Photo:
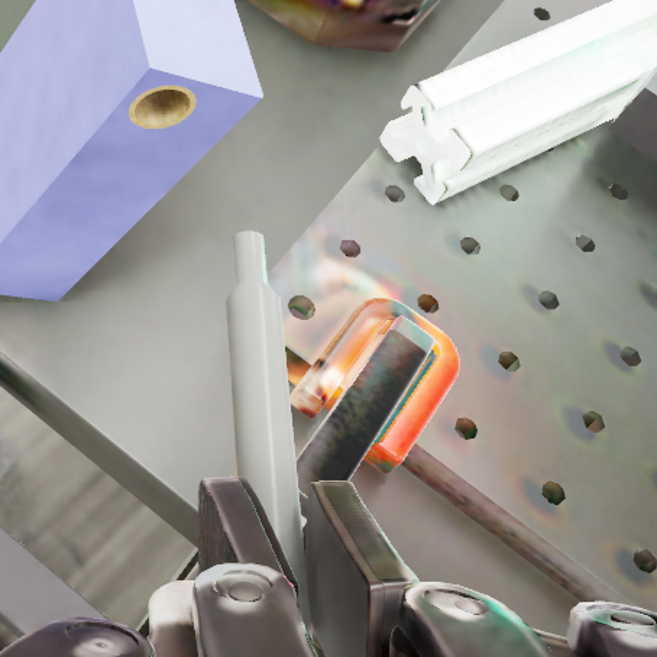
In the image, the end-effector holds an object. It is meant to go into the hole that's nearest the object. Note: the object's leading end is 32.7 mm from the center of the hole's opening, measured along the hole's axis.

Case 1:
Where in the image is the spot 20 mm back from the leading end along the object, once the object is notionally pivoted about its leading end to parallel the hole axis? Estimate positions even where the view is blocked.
[273, 332]

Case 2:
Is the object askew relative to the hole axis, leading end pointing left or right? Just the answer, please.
right

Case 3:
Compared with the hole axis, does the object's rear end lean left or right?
left

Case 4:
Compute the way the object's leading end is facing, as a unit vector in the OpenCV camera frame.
[-0.01, -0.89, 0.45]

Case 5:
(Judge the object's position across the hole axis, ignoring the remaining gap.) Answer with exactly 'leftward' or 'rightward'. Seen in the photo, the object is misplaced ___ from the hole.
rightward

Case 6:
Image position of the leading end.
[247, 238]

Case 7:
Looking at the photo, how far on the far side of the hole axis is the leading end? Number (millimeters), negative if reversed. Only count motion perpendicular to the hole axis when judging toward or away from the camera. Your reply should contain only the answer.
3

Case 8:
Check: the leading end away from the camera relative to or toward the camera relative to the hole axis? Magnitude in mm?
3 mm away

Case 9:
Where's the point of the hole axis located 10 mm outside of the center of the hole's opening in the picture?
[172, 147]

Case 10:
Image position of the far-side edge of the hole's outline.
[167, 123]

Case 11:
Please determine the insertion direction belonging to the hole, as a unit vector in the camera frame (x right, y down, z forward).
[-0.17, -0.86, 0.48]
